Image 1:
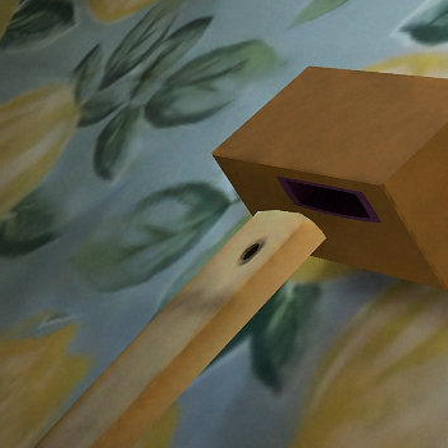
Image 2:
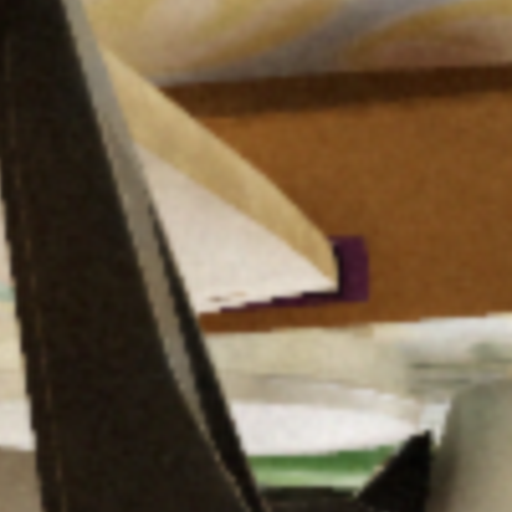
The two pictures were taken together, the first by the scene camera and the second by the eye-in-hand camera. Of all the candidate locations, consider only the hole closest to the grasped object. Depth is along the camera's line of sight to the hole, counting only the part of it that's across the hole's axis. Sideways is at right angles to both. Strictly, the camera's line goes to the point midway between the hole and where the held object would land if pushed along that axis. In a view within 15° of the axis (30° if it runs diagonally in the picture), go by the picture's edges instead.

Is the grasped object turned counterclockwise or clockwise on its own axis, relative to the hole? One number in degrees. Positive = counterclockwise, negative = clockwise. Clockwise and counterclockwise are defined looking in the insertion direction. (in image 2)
8

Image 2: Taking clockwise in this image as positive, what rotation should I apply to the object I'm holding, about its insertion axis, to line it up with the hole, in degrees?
+8°

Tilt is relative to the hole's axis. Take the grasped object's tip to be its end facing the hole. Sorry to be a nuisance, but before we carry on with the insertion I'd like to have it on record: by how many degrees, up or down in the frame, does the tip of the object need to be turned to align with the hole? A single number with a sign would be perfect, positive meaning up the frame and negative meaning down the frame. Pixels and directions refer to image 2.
+5°

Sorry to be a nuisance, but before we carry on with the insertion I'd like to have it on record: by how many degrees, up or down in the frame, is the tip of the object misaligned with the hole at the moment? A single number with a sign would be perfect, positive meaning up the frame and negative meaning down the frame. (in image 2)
-5°

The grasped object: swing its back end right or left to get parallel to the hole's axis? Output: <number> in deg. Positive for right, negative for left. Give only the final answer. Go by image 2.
-2

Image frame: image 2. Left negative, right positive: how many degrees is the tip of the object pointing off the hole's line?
-2°

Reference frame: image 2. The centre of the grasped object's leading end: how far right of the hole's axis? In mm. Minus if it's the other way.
1.6

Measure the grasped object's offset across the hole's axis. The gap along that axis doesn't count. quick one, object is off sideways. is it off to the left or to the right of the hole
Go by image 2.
to the right
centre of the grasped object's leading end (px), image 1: [296, 219]
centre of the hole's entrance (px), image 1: [327, 200]
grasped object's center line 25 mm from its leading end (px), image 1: [218, 302]
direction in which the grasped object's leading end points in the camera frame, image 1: [0.65, -0.68, 0.34]
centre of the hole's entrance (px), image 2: [241, 275]
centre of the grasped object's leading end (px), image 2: [242, 282]
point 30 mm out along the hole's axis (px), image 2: [192, 277]
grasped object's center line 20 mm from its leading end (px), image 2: [214, 269]
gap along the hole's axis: 7.9 mm
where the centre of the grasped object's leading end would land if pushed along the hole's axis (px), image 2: [253, 281]
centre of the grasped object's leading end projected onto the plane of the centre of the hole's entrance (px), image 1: [321, 196]

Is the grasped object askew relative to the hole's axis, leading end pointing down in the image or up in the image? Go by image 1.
up

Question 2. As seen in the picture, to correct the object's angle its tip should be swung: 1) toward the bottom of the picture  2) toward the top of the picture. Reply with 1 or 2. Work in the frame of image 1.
1
